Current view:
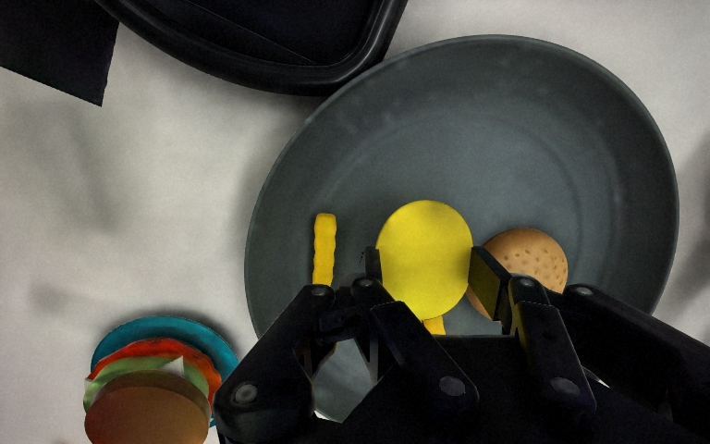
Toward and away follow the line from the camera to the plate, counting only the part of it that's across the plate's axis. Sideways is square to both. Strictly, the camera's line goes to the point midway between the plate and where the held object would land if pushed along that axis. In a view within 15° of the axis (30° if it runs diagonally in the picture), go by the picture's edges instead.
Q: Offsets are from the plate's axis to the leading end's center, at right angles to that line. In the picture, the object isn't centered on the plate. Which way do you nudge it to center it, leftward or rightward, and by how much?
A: Rightward, 12.5 mm
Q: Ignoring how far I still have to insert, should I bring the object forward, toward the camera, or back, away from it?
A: I should bring it back.
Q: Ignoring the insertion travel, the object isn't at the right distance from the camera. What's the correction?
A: Move it farther from the camera.
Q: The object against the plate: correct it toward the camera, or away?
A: away
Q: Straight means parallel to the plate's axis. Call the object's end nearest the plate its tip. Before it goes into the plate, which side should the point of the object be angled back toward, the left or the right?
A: It should be angled back toward the left.
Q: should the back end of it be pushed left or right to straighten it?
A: right
